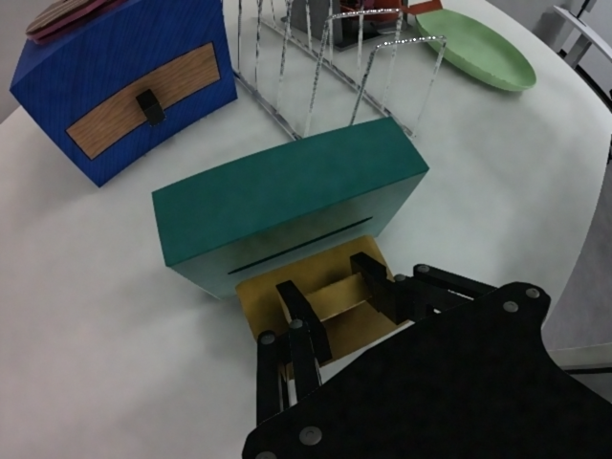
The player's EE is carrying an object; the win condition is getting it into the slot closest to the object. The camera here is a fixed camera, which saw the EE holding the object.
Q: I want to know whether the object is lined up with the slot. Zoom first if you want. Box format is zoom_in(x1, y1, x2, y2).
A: zoom_in(140, 160, 410, 430)
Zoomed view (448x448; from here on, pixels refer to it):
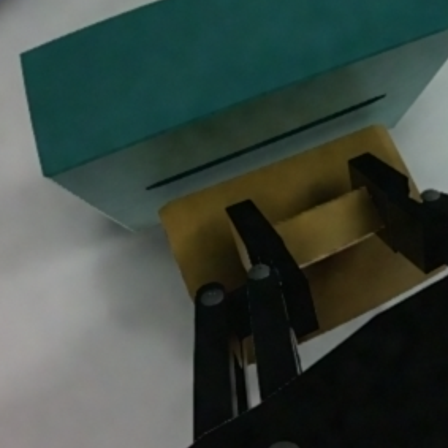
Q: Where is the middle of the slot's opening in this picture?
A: (271, 140)
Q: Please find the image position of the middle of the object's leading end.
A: (276, 163)
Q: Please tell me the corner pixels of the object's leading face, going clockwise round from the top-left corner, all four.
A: (156, 205), (383, 120), (379, 125), (158, 209)
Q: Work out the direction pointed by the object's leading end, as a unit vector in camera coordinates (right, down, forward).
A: [-0.40, -0.85, 0.34]
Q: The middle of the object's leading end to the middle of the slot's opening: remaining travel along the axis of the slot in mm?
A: 4 mm
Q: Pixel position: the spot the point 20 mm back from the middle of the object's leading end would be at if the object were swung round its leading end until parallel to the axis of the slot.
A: (305, 228)
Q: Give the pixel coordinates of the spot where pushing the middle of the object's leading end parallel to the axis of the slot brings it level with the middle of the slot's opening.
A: (270, 149)
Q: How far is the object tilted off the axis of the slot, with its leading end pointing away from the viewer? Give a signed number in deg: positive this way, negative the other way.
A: 1
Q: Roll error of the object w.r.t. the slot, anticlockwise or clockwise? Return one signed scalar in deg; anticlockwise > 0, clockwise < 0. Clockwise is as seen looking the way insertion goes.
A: -4
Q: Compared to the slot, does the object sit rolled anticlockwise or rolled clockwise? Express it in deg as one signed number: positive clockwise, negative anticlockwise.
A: 4
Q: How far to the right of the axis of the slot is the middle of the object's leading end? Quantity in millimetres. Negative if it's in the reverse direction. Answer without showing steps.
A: -1
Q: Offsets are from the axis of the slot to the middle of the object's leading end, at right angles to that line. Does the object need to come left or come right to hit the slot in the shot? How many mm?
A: Right, 1 mm
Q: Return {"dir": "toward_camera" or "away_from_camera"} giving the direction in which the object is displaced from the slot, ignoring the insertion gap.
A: {"dir": "away_from_camera"}
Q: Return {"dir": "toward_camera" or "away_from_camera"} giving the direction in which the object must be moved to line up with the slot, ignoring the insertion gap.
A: {"dir": "toward_camera"}
